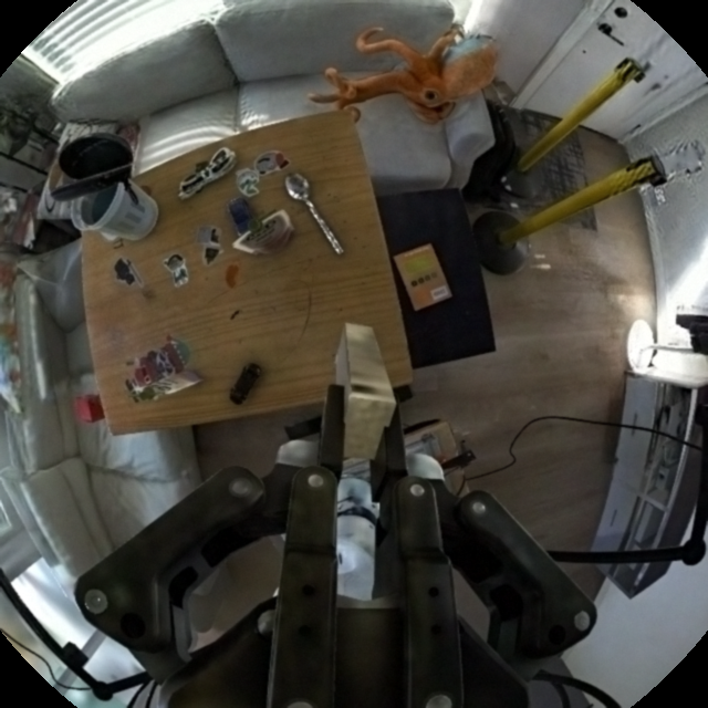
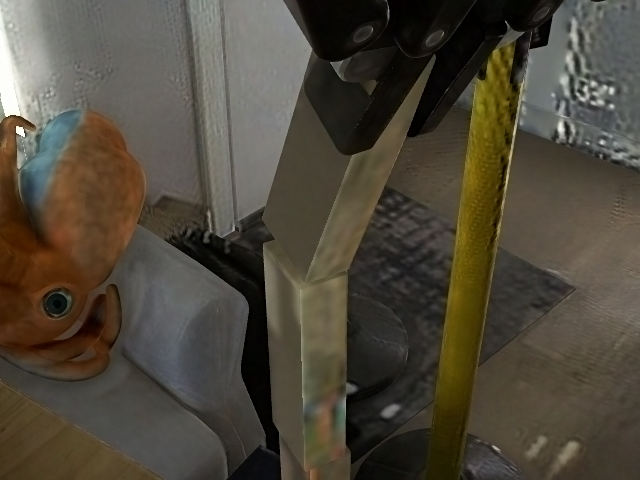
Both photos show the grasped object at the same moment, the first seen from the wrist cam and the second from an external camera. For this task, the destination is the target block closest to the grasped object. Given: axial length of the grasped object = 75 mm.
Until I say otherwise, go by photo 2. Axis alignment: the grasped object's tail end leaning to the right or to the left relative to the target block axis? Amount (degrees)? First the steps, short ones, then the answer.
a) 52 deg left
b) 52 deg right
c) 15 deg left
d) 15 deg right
Leading end at x=304, y=244
50 mm back along its center line: x=354, y=111
If it were straight, that would be at x=301, y=82
The difference has a component of 52.1 px to the right
At about 4.09 px/mm, that's 52.1 / 4.09 = 12.7 mm
Its tail end leans asin(12.7 / 50) = 15° that way, so its leading end points to the left
Final answer: d

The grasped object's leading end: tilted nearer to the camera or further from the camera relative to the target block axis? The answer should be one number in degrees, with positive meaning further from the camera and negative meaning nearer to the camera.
13

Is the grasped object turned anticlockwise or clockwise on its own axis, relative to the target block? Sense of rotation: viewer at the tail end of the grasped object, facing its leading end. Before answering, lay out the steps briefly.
Across its leading end, its midline runs from x=282, y=212 to x=327, y=277
Matched to the target block, that would run from x=286, y=212 to x=323, y=278
So it's rolled about 5° anticlockwise
Final answer: anticlockwise
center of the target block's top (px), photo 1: x=353, y=345
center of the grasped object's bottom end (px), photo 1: x=353, y=346
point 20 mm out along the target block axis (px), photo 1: x=353, y=347
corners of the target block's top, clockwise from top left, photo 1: x=346, y=320, x=372, y=327, x=360, y=370, x=333, y=363
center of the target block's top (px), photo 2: x=304, y=257
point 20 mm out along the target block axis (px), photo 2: x=303, y=198
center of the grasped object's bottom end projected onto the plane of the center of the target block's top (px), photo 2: x=304, y=257
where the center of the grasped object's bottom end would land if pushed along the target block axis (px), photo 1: x=353, y=345
